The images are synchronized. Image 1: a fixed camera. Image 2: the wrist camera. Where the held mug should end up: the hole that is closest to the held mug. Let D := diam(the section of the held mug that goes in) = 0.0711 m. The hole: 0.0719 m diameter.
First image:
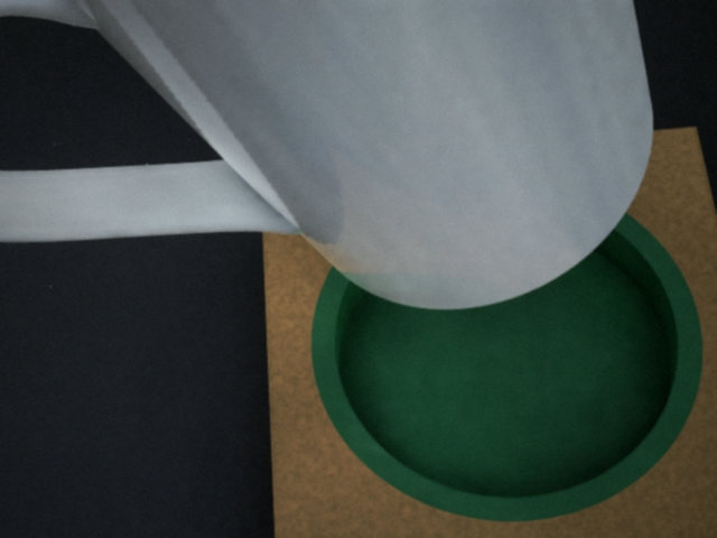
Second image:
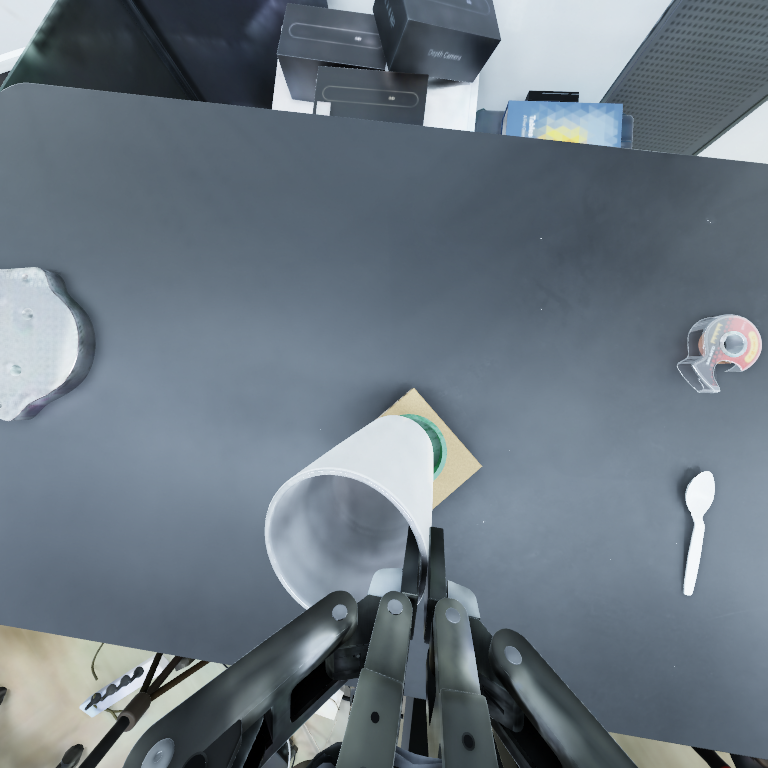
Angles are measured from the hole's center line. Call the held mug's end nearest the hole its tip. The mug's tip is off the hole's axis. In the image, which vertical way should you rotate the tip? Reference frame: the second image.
Down

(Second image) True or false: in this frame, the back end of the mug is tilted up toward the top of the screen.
False

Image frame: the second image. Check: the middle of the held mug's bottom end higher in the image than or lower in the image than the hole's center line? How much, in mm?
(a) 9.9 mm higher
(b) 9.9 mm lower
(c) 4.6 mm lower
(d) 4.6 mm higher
a

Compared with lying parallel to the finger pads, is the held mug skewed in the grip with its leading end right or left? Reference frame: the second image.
Right

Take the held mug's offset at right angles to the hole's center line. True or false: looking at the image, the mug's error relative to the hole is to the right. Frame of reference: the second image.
False

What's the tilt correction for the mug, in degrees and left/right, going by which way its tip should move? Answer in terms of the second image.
13° left
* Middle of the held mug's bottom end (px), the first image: (471, 149)
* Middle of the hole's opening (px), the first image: (504, 336)
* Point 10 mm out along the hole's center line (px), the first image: (506, 314)
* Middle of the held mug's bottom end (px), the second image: (395, 450)
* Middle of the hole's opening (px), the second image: (409, 451)
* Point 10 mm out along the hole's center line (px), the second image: (409, 453)
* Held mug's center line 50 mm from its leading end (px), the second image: (381, 476)
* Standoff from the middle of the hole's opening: 44.5 mm
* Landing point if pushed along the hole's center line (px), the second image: (395, 442)
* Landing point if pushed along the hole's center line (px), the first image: (470, 266)

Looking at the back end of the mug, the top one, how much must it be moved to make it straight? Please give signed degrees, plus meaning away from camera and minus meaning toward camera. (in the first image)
+2°

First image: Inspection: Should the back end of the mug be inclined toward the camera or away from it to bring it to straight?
The back end should be inclined 2° away from the camera.
